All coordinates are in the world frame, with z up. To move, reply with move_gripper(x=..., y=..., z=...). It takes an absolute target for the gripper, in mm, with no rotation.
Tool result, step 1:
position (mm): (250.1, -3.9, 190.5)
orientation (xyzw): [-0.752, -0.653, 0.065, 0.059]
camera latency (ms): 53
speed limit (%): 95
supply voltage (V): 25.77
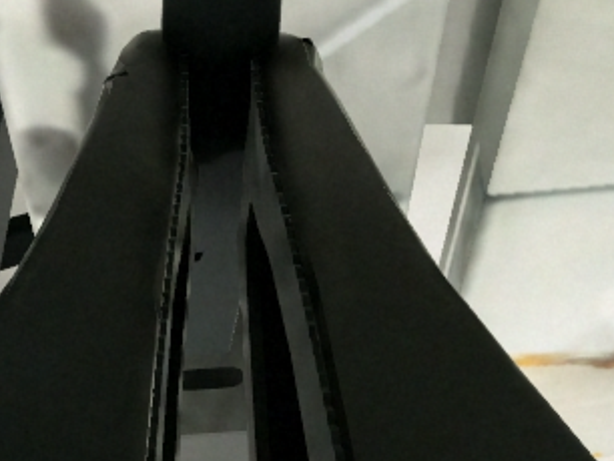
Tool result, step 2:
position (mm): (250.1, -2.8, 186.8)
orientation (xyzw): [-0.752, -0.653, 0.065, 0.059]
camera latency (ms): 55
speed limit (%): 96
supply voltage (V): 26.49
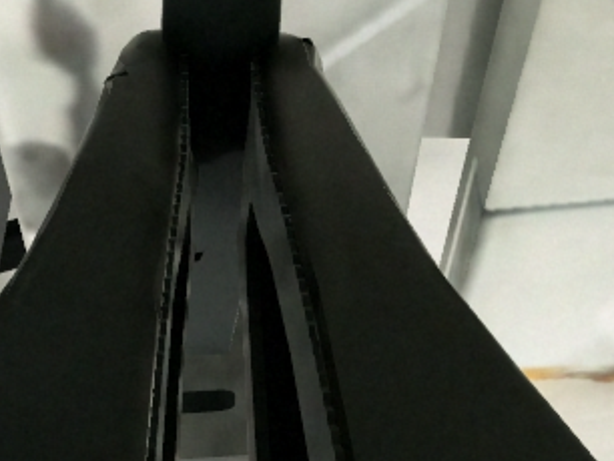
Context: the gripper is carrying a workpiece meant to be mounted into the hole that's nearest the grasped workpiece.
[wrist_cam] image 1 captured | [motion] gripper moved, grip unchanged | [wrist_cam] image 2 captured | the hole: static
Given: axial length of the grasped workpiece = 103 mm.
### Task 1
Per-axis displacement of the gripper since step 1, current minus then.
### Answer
(0.0, 1.1, -3.7)
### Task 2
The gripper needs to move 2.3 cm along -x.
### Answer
move_gripper(x=227.1, y=-2.8, z=186.8)
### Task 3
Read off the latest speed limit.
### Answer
96%
